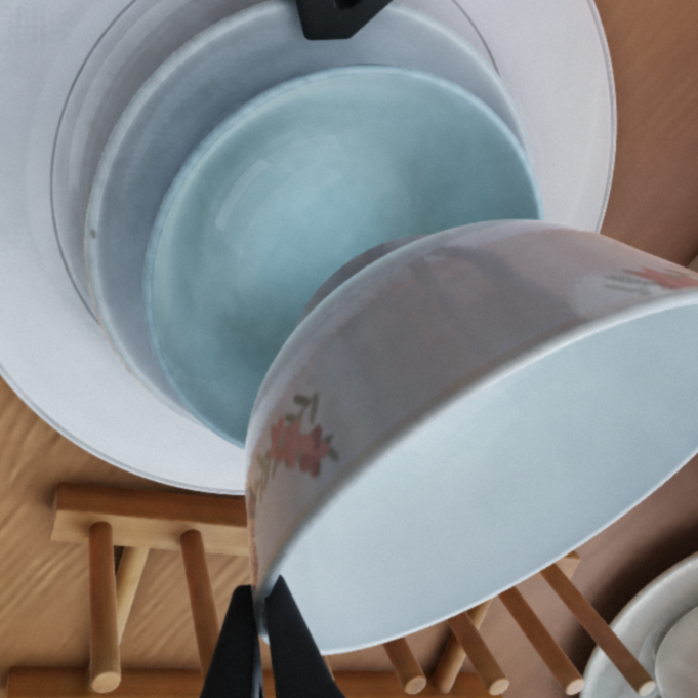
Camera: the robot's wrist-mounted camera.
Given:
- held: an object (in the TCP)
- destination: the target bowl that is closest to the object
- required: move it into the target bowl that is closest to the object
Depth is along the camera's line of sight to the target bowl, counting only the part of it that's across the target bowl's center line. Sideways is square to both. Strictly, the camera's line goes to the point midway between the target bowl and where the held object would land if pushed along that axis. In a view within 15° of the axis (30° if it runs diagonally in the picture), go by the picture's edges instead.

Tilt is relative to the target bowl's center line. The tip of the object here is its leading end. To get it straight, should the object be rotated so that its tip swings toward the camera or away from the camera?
Away from the camera

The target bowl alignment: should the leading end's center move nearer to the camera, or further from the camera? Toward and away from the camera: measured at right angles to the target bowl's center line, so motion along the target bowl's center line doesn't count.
nearer

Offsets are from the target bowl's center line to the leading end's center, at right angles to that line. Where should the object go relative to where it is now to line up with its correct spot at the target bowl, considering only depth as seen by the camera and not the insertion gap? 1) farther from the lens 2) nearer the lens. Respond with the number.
2
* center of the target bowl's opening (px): (357, 282)
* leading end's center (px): (382, 310)
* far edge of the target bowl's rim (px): (465, 394)
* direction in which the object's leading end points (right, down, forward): [-0.37, -0.63, 0.68]
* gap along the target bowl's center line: 11.7 mm
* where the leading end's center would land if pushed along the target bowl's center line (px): (366, 293)
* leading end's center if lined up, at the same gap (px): (373, 298)
